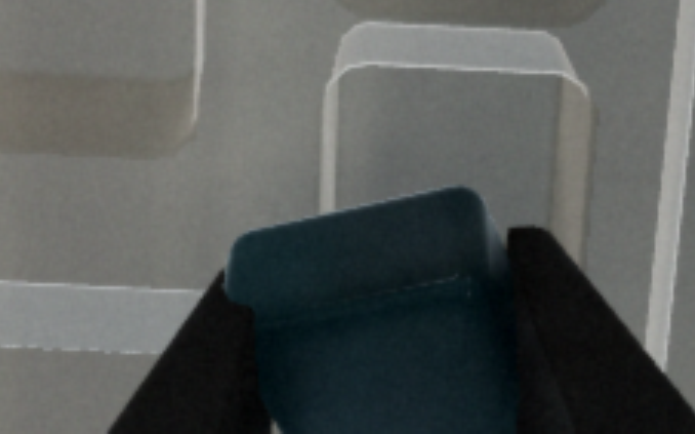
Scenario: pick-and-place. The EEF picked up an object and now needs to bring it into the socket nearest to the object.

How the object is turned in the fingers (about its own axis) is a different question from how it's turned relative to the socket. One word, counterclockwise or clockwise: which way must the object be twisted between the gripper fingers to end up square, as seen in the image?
clockwise

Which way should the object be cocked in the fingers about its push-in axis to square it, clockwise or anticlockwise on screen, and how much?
clockwise, 18°

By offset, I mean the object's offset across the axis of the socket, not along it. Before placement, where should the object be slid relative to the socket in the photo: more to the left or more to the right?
It should be slid more to the right.

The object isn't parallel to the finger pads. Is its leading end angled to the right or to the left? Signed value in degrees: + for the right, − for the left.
+2

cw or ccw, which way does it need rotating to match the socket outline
cw

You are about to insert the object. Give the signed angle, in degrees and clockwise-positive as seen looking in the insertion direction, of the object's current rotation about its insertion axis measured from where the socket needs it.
-21°

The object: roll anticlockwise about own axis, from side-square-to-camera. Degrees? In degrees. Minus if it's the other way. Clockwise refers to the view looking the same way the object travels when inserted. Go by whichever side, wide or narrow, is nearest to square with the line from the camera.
+19

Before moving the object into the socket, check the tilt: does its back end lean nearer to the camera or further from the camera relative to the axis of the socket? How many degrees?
Further, 19°

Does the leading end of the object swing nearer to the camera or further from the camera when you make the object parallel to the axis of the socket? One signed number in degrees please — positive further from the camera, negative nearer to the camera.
+19

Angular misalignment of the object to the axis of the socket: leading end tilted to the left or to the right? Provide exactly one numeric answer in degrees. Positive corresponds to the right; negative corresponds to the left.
+2
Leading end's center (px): (391,282)
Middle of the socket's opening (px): (452,200)
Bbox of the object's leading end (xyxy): [224, 168, 548, 383]
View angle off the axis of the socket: 29°
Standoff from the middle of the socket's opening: 6 mm
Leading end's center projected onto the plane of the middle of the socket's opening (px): (390,240)
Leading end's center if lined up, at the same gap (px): (456,240)
